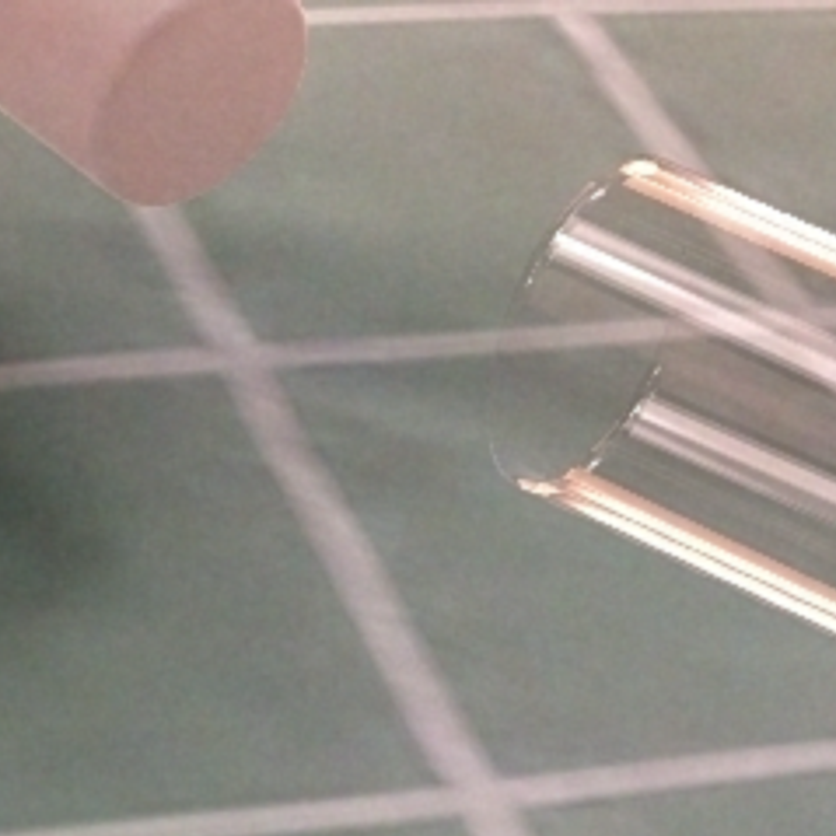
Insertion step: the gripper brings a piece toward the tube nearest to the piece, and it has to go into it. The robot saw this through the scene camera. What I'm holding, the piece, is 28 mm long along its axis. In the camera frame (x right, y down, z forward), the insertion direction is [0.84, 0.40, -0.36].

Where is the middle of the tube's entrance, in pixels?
(589, 322)
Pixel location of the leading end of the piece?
(207, 97)
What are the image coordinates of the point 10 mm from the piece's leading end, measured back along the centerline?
(101, 6)
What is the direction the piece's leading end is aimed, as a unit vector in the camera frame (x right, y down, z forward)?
[0.68, 0.59, -0.43]
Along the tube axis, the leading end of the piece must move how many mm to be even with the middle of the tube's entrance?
30.6 mm
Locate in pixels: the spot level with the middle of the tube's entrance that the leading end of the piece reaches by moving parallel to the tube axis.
(640, 292)
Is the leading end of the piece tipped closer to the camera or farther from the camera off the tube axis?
Closer
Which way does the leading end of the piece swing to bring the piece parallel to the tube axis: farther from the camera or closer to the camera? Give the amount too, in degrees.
6° farther
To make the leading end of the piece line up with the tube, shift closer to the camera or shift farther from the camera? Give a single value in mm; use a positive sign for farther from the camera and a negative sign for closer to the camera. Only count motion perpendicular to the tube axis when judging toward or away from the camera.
-4.3
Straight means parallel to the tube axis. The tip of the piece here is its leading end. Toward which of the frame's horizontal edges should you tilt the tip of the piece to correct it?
Toward the top edge
